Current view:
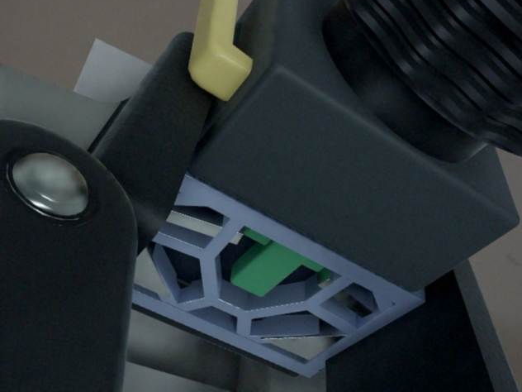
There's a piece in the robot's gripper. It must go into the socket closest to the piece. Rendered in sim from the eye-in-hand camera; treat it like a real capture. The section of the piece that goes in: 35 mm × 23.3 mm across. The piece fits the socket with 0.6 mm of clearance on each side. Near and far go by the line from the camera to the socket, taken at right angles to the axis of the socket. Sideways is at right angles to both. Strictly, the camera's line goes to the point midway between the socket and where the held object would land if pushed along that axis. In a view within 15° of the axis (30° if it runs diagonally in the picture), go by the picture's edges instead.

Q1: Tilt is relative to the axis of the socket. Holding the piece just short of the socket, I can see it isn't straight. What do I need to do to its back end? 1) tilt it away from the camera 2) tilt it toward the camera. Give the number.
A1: 2
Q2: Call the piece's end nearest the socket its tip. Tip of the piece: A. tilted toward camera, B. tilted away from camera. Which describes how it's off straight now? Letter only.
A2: A
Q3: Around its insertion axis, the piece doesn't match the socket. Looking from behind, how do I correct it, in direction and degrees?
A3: Counter-clockwise by 3°
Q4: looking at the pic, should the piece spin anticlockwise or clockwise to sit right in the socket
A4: anticlockwise
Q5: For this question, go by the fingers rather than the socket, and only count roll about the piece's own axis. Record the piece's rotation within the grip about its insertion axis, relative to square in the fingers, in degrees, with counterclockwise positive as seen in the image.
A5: +8°
